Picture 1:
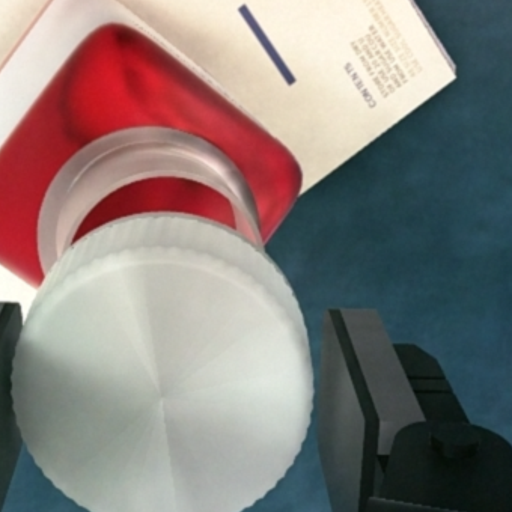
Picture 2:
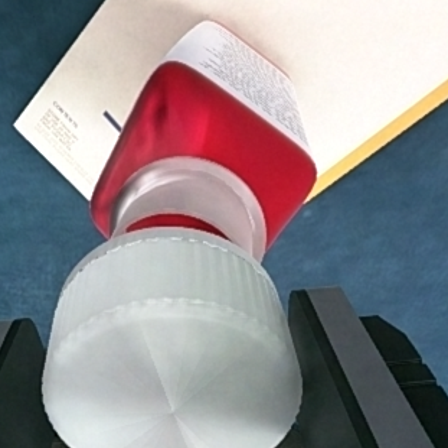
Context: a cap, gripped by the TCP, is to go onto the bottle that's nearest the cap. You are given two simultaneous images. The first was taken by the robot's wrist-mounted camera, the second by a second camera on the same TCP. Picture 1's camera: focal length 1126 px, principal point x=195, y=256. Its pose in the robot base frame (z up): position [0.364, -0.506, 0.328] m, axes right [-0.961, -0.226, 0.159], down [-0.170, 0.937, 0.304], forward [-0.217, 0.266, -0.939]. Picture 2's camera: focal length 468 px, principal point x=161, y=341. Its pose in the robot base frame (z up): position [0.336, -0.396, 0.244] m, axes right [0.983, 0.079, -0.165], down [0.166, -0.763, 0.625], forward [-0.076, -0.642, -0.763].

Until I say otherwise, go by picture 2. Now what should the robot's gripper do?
Tilt the cap's back end 10 degrees to the left, pivoting on its leading end. Shift the cap 1.2 mm to the left and 4.5 mm away from the viewer. Then guide it straight on.
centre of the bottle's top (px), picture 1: x=164, y=272
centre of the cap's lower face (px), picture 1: x=167, y=347
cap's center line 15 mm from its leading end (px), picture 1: x=164, y=387
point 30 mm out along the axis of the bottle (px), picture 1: x=193, y=340
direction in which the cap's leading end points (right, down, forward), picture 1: [0.01, -0.28, 0.96]
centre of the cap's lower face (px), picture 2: x=169, y=329
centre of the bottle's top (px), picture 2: x=175, y=281
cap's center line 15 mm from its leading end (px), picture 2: x=170, y=388
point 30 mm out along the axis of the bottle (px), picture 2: x=151, y=371
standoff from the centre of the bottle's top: 22.8 mm
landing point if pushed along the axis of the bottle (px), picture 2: x=185, y=266
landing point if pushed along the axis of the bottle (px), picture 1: x=148, y=294
